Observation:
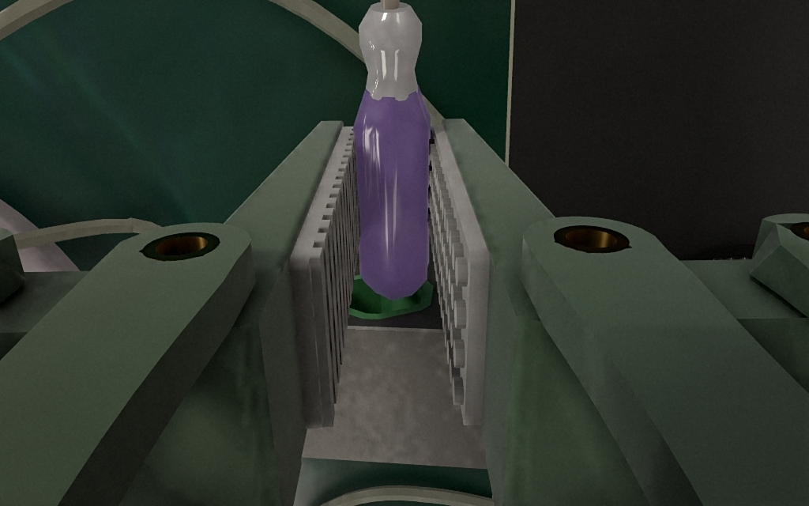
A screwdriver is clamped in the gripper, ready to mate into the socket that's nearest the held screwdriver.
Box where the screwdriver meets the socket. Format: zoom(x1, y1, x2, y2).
zoom(280, 30, 630, 380)
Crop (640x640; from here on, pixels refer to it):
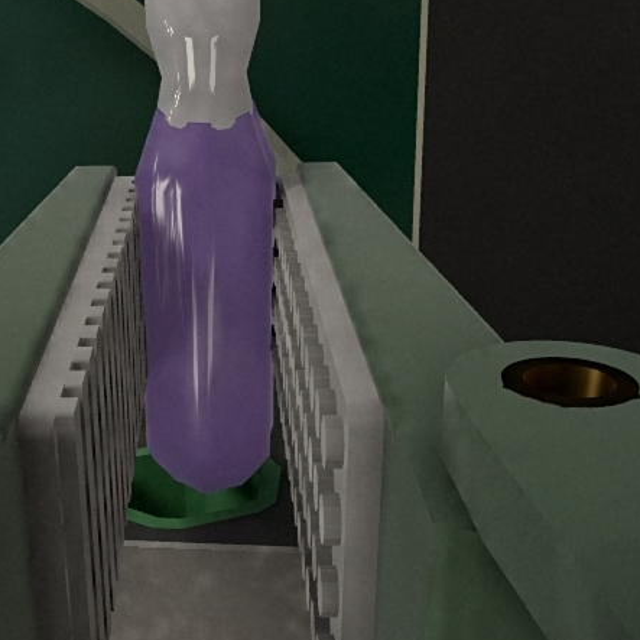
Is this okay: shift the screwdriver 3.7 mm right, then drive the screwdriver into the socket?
Not yet. That move goes the wrong way. Swing the screwdriver's rear end 16° away from the camera, pivoting on its leading end. Shift the screwdriver 3.7 mm left. Then push it straight in.
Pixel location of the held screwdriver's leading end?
(211, 465)
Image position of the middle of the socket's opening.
(182, 480)
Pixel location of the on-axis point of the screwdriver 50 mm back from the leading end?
(204, 84)
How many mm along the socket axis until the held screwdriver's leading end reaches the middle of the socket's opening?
2.4 mm
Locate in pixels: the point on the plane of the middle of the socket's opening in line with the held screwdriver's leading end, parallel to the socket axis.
(211, 482)
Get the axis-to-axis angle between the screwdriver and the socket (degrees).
16°
